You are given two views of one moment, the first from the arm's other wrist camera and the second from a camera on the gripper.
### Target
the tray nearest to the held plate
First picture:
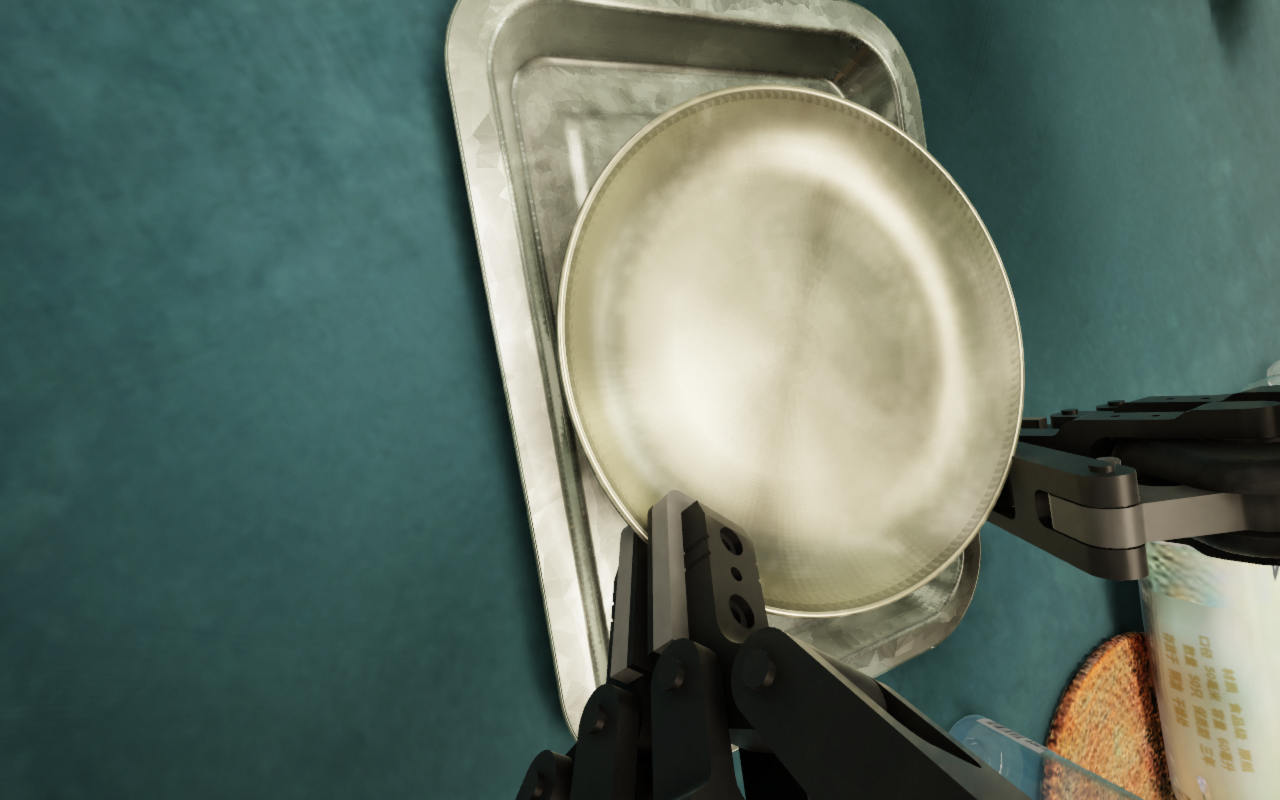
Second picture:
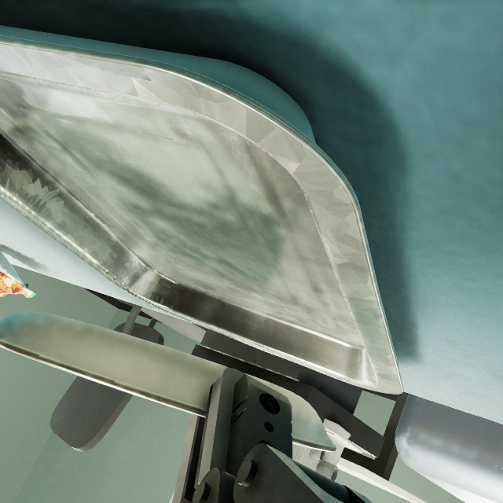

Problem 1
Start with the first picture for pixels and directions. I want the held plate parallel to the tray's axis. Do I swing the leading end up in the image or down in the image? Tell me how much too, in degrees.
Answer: up, 6 degrees

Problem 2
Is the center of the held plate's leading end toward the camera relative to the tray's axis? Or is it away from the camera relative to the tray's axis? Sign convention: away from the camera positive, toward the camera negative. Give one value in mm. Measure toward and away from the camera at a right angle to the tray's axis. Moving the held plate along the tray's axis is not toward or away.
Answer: -17.6

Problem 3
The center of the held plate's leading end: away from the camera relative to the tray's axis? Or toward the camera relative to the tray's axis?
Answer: toward

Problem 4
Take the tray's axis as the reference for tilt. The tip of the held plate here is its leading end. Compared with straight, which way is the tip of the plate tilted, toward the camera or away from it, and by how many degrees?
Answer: Away from the camera, 6°

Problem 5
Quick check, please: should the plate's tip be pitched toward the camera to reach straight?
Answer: Yes

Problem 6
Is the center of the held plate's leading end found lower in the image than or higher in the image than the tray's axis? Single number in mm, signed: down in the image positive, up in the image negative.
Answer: 0.2
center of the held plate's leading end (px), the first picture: [792, 350]
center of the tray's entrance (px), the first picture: [768, 353]
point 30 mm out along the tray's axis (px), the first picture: [829, 343]
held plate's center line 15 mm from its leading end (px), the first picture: [824, 339]
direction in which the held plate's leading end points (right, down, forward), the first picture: [-0.30, 0.11, 0.95]
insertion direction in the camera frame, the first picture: [-0.41, 0.02, 0.91]
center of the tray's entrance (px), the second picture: [173, 261]
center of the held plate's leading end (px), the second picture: [170, 351]
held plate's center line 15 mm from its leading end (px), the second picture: [157, 390]
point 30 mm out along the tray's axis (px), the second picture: [139, 327]
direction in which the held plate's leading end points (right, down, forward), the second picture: [0.29, -0.93, 0.24]
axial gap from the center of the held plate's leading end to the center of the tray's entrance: 34.0 mm
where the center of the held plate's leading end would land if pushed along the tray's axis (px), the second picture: [209, 274]
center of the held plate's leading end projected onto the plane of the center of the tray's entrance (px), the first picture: [725, 361]
